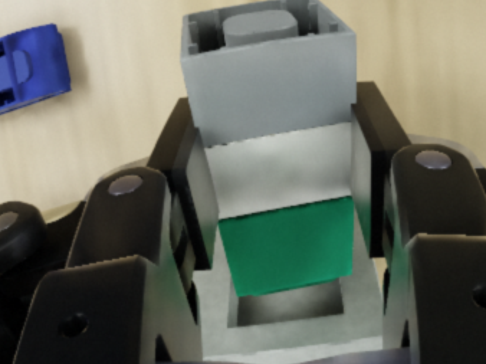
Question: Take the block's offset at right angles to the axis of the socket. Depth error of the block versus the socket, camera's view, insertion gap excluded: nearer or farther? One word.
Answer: nearer
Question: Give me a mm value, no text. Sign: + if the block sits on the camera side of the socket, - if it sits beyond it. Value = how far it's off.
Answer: 2.1
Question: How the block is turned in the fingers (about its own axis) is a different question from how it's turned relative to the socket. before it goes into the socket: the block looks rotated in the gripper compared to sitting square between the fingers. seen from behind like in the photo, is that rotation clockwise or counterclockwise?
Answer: counterclockwise
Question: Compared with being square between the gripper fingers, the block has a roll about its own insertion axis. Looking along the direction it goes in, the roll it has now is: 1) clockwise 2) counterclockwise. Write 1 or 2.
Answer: 2
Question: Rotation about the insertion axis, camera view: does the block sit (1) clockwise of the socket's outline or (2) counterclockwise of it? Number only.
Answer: 2
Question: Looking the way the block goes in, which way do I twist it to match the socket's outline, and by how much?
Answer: Clockwise, 8.7°
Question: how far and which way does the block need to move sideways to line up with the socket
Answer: 2.3 mm left
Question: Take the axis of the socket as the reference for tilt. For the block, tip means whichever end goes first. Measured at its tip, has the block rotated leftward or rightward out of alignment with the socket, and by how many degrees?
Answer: Leftward, 5.2°
